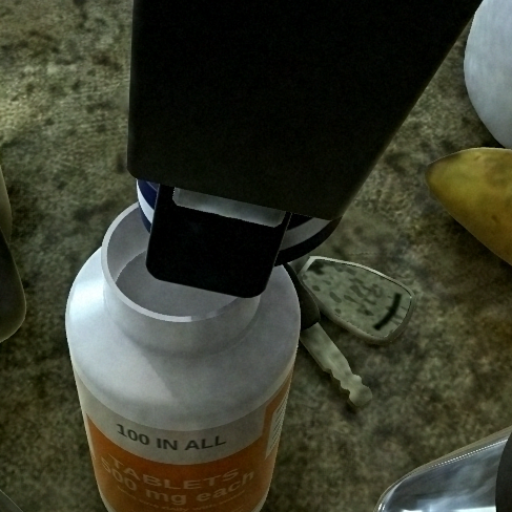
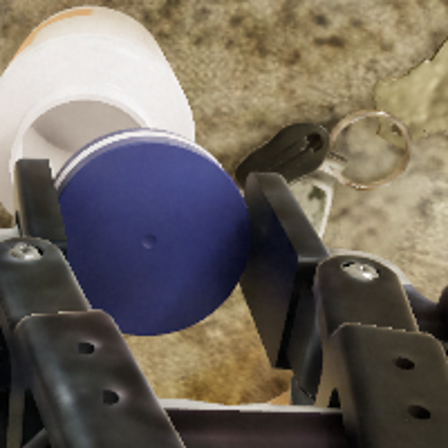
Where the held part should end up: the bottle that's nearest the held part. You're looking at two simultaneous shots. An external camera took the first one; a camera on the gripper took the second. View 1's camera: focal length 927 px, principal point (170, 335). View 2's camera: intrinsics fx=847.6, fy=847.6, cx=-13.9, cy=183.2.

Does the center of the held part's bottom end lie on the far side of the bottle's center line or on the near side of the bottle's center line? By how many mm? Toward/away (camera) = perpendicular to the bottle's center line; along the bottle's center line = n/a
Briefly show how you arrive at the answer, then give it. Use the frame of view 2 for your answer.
View 2: leading end at (138, 223), bottle at (84, 168)
View 1: leading end at (241, 196), bottle at (182, 253)
Let g be the gap along the axis, d the offset away from view 2's camera, and s the offset to the right in view 2
s ≈ 10.4 mm
In view 2 it looks 10.9 mm out along the axis: 0.27 g + 0.96 d - 0.11 s = 10.9
In view 1 it looks 11.0 mm out along the axis: 0.6 g - 0.03 d + 0.8 s = 11.0
Solving: g = 5.0 mm, d = 11.1 mm
=> 11.1 mm to the far side
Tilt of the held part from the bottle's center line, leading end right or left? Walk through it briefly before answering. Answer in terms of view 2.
Leading end at (138, 223)
10 mm back along its center line: (146, 236)
If it were straight, that would be at (141, 240)
The difference has a component of 5.6 px right
At about 5.21 px/mm, that's 5.6 / 5.21 = 1.1 mm
Its tail end leans asin(1.1 / 10) = 6° that way, so its leading end points left
=> Left
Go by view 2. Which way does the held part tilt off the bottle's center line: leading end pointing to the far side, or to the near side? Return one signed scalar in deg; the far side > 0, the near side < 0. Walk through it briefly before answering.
Leading end at (138, 223)
10 mm back along its center line: (146, 236)
If it were straight, that would be at (141, 240)
The difference has a component of 3.5 px to the near side
At about 4.82 px/mm, that's 3.5 / 4.82 = 0.7 mm
Its tail end leans asin(0.7 / 10) = 4° that way, so its leading end points to the far side
=> +4
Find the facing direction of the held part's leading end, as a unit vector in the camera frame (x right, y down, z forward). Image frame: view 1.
[0.08, 0.62, 0.78]
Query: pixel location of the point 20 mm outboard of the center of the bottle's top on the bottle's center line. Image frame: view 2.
(83, 196)
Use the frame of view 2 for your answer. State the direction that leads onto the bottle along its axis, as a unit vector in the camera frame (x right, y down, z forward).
[0.12, -0.28, 0.95]
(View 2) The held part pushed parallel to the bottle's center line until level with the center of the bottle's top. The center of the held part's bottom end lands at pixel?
(137, 216)
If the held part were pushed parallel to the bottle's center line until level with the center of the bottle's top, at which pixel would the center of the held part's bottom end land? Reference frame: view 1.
(240, 212)
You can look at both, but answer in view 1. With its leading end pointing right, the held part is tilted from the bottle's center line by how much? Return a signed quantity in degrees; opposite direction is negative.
+4
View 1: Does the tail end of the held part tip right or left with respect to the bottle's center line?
Left
